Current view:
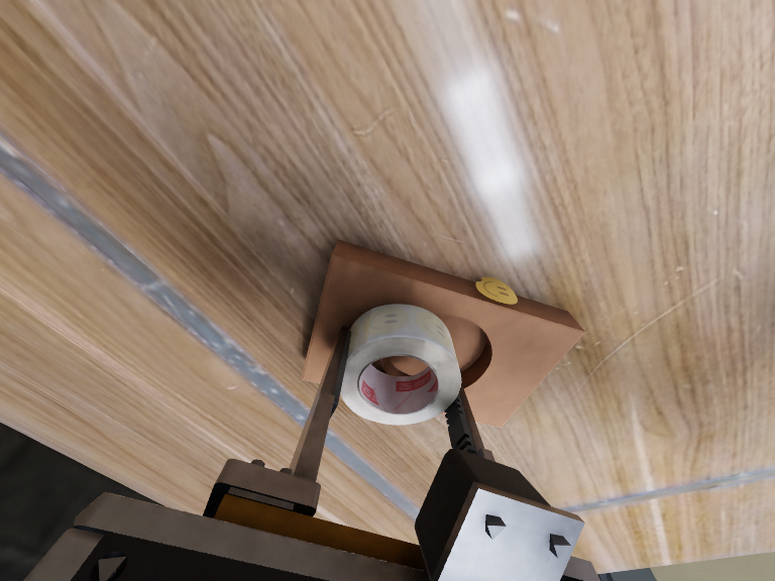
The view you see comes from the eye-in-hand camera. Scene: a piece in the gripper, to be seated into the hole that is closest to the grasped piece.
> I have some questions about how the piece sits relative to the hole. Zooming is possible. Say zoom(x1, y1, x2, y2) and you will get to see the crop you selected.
zoom(230, 160, 560, 490)
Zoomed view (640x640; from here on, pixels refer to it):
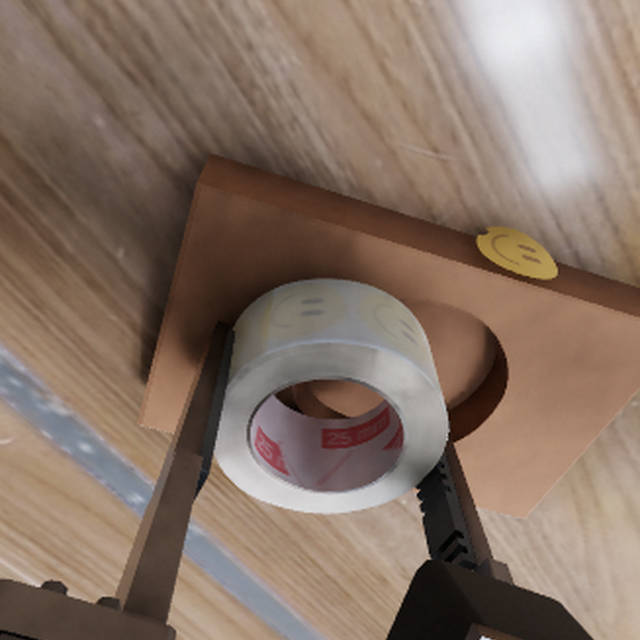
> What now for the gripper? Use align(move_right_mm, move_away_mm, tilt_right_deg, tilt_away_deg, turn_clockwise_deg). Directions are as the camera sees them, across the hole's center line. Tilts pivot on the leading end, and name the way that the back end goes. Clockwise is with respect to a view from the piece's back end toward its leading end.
align(23.3, 12.5, 0, 1, 0)
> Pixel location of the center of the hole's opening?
(398, 384)
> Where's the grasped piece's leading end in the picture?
(325, 364)
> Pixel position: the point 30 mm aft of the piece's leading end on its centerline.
(324, 437)
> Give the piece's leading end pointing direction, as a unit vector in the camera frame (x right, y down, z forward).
[0.04, -0.50, 0.86]
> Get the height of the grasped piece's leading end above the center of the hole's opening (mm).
2.2 mm
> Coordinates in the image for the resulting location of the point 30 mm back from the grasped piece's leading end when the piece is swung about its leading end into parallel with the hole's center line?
(324, 439)
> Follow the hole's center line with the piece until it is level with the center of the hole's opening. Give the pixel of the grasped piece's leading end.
(325, 359)
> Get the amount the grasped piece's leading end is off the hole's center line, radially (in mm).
26.4 mm
